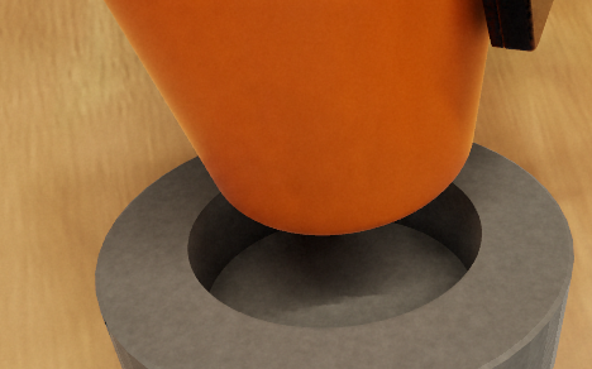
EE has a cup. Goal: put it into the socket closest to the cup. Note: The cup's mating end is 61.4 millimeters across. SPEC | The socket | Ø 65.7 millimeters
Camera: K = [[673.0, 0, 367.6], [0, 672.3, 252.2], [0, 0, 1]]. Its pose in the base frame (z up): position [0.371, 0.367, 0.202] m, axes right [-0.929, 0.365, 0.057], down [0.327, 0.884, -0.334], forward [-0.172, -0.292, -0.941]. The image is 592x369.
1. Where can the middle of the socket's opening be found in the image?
(335, 226)
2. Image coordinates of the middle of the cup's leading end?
(343, 149)
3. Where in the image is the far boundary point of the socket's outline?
(330, 154)
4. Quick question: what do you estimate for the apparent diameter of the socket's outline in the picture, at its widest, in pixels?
295
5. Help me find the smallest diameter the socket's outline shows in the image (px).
172
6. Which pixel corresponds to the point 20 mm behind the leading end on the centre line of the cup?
(328, 72)
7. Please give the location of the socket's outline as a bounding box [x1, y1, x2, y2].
[187, 154, 481, 327]
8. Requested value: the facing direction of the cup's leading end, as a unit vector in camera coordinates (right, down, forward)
[0.12, 0.66, 0.74]
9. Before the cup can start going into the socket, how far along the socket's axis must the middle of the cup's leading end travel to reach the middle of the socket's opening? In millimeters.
15.4 mm
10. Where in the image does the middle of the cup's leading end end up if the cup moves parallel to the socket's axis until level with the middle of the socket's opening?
(347, 207)
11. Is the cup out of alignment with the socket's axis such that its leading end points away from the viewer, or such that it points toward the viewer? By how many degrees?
10 degrees away
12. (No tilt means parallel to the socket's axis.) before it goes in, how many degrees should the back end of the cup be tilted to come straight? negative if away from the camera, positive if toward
-10°
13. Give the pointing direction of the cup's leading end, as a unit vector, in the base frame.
[-0.03, 0.41, -0.91]
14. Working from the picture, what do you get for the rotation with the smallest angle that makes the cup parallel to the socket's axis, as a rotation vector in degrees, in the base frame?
[8, -8, -4]
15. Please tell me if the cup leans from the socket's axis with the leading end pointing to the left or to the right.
right
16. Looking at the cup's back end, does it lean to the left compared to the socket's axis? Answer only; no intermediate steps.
yes
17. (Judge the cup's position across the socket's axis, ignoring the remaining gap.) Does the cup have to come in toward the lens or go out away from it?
in
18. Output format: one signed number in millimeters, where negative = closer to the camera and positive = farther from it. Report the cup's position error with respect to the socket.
7.1
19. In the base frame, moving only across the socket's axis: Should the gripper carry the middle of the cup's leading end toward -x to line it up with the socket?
no
